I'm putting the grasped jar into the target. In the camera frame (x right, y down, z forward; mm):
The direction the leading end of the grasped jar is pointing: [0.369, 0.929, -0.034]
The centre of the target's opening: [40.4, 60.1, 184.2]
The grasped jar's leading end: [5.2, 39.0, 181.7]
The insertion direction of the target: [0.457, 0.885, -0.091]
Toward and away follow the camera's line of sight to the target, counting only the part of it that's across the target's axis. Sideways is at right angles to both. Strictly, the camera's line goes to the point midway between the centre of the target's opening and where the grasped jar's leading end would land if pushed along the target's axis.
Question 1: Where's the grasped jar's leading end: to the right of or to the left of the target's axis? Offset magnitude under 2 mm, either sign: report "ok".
Left
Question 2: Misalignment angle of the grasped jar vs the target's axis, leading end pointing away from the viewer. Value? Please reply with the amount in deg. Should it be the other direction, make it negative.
+3.4
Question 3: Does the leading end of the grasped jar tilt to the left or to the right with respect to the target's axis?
Left
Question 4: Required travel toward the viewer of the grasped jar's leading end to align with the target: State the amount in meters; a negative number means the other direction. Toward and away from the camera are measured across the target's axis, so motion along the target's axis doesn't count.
-0.005
